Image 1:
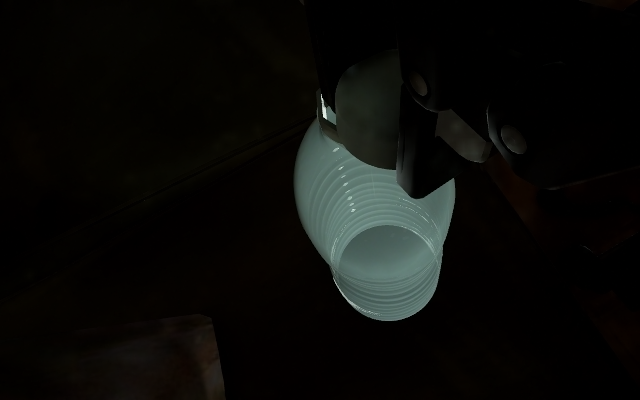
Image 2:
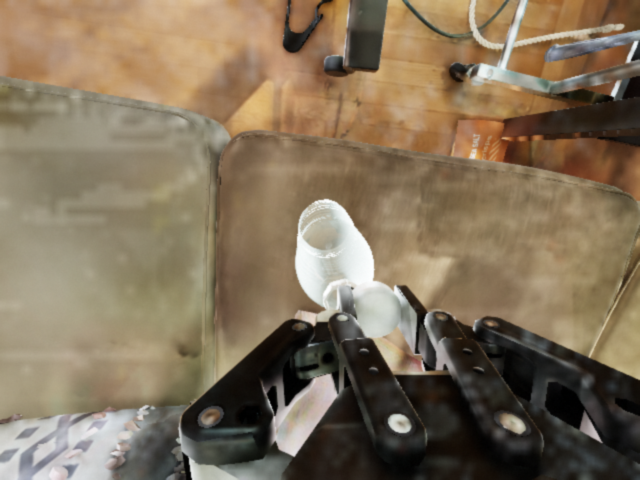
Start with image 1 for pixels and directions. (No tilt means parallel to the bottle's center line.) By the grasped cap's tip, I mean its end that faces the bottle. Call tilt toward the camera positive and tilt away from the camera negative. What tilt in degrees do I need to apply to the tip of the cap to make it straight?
-6°
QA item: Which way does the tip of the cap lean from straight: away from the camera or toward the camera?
The tip leans 6° toward the camera.
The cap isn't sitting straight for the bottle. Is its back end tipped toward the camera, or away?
Away
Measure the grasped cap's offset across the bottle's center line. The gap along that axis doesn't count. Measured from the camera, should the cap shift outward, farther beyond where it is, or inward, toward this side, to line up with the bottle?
Outward
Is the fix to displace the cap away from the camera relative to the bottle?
Yes
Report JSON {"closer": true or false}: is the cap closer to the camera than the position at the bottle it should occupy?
{"closer": true}
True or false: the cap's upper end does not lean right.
false
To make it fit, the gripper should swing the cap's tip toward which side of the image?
Right
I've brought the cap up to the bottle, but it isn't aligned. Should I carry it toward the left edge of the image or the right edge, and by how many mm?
The left edge, 9 mm
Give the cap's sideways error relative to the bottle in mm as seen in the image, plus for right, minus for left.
+9 mm
